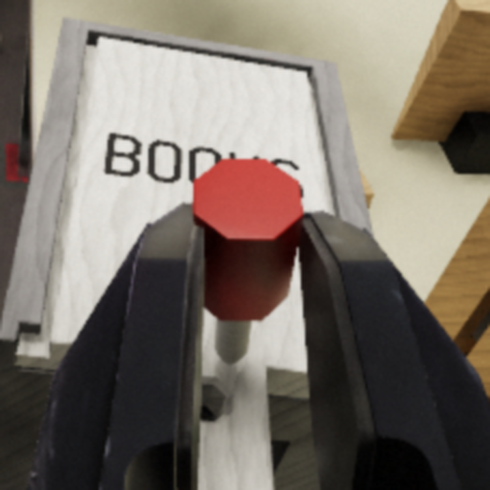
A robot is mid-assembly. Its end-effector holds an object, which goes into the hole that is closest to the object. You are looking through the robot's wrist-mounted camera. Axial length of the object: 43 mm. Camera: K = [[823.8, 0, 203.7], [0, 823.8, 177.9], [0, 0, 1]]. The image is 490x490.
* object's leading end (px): x=229, y=357
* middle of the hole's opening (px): x=207, y=398
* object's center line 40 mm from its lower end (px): x=246, y=210
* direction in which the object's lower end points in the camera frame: [-0.03, 0.68, 0.73]
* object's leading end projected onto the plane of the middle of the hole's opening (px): x=225, y=367
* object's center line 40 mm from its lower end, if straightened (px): x=292, y=200
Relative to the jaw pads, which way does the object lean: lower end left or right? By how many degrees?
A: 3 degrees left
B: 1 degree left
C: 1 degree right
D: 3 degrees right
A
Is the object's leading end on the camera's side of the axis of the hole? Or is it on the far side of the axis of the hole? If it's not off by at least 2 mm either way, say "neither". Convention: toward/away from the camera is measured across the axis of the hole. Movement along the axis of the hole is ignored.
far side
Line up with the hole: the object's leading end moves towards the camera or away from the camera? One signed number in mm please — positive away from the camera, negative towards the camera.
-7.5
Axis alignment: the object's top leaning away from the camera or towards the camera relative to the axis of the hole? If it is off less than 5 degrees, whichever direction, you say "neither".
towards
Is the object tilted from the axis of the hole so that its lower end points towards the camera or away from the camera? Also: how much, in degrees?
away, 7 degrees
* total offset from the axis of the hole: 7.6 mm
